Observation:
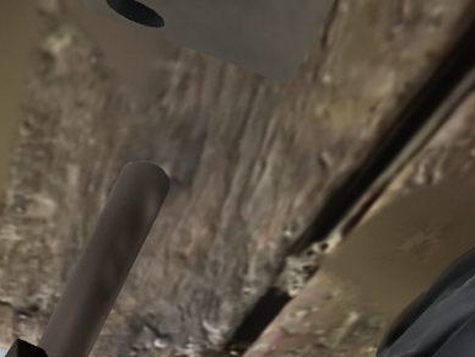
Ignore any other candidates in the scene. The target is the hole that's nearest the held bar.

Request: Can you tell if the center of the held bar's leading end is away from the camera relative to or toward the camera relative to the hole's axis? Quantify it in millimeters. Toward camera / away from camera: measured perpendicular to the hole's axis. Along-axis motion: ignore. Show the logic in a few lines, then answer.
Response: Leading end at [153, 164], hole at [134, 11]
Gap along the axis ≈ 25.5 mm
Pushed straight in, it lands at [204, 53]
Its miss has a component of 11.3 px away from the camera
Scale that way ≈ 1.34 px/mm
Offset = 11.3 / 1.34 = 8.4 mm
Answer: 8.4 mm away
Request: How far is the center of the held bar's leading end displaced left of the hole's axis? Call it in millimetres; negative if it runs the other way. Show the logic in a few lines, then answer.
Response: Leading end at [153, 164], hole at [134, 11]
Gap along the axis ≈ 25.5 mm
Pushed straight in, it lands at [204, 53]
Its miss has a component of 80.3 px right
Scale that way ≈ 4.65 px/mm
Offset = 80.3 / 4.65 = 17.3 mm
Answer: -17.3
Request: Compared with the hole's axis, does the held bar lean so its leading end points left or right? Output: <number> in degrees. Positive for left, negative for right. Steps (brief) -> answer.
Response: Leading end at [153, 164]
30 mm back along its center line: [96, 282]
If it were straight, that would be at [98, 282]
The difference has a component of 2.9 px left
At about 4.17 px/mm, that's 2.9 / 4.17 = 0.7 mm
Its rear end leans asin(0.7 / 30) = 1° that way, so its leading end points right
Answer: -1
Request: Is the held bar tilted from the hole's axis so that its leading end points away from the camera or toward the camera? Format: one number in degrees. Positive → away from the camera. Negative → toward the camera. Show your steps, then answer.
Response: If it were straight, the held bar would be seen about 85° from end-on
It's seen about 77° from end-on
Its rear end leans 85 - 77 = 8° toward the camera, so its leading end points away from the camera
Answer: +8
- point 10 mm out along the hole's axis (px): [114, 59]
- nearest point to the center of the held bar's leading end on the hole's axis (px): [84, 130]
